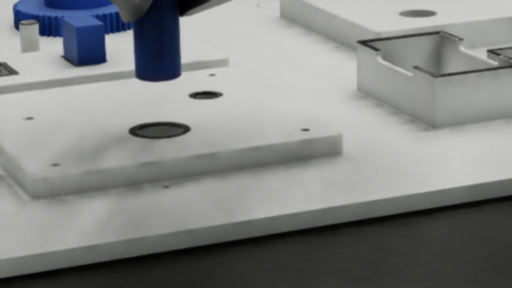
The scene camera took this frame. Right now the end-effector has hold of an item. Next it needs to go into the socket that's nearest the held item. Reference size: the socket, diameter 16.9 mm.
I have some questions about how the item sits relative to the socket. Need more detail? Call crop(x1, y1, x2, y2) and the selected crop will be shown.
crop(70, 0, 270, 200)
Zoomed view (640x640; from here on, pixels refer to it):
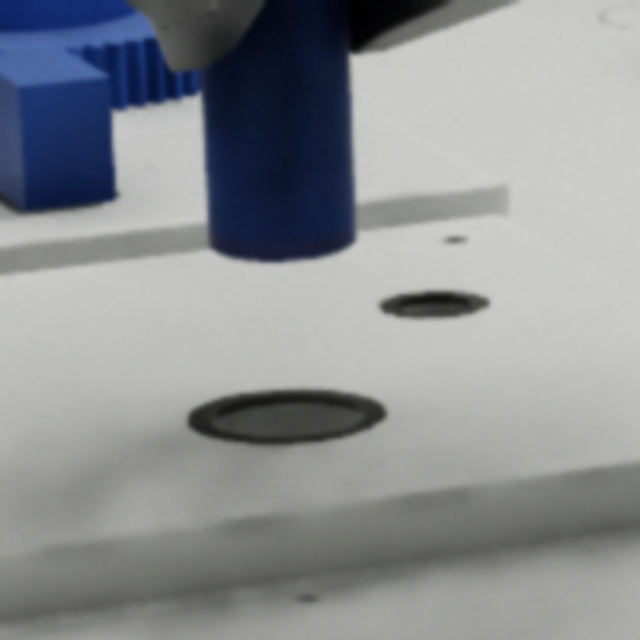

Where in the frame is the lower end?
(282, 244)

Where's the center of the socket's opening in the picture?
(287, 416)

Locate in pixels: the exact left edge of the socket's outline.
(209, 420)

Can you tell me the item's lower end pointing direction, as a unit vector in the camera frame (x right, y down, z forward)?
[0.03, 0.96, 0.28]

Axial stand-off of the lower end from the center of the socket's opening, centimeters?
1.93 cm

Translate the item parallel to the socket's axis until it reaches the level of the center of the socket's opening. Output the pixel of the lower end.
(291, 415)

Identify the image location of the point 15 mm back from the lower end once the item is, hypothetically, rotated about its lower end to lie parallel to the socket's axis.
(276, 110)
